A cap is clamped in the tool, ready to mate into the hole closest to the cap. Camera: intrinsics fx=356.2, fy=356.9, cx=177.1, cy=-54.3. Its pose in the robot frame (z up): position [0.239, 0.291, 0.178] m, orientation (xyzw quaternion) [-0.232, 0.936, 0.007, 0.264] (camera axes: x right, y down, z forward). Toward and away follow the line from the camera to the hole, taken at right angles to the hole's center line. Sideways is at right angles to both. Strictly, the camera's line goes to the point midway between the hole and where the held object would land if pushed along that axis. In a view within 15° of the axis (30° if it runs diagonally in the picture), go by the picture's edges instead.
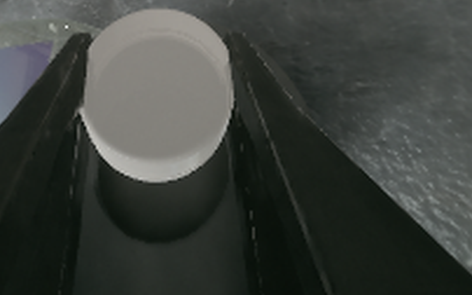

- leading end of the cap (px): [158, 98]
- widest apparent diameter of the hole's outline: 159 px
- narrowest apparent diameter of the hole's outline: 138 px
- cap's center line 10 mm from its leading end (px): [157, 83]
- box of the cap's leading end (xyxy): [86, 34, 229, 181]
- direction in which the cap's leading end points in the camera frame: [-0.01, 0.69, 0.73]
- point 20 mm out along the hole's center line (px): [152, 133]
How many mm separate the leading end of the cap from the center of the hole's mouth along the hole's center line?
Hard to tell from this far: probably 20 to 34 mm. A closer look would help.
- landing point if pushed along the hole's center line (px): [166, 126]
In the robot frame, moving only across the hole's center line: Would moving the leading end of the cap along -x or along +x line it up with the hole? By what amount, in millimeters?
3.8 mm -x
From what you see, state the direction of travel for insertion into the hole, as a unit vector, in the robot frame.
[0.00, 0.68, -0.73]
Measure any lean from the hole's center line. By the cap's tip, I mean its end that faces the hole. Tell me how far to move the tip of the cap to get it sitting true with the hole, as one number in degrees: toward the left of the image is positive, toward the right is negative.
-4°
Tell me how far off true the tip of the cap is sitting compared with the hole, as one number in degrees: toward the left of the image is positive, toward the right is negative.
4°
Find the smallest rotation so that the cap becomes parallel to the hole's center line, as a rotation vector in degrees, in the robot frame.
[-3, 3, 3]
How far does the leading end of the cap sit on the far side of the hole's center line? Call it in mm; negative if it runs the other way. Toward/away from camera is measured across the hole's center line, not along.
6.7
